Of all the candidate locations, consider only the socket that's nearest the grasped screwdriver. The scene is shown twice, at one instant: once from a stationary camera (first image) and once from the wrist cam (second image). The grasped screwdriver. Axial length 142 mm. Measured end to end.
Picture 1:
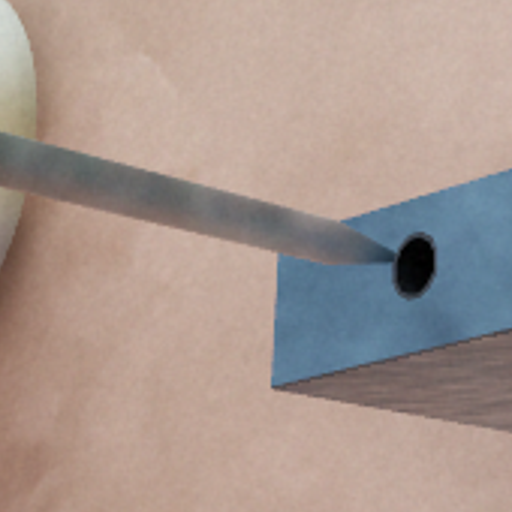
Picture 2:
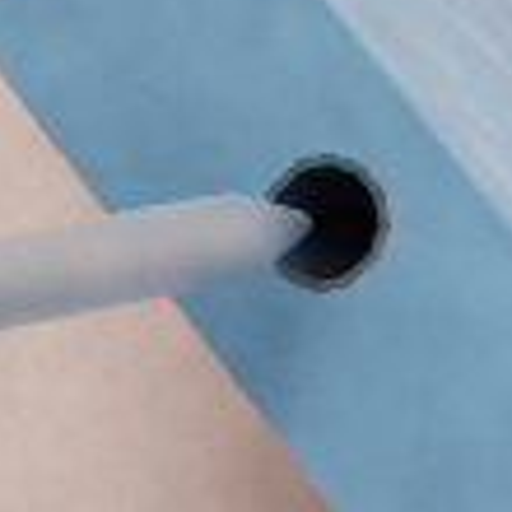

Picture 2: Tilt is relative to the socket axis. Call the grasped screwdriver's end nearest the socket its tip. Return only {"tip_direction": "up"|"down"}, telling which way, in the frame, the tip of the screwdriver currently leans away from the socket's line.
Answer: {"tip_direction": "up"}
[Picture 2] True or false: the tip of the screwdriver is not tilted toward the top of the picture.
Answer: False
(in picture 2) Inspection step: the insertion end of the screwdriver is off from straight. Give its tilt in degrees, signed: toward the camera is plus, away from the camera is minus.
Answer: -2°
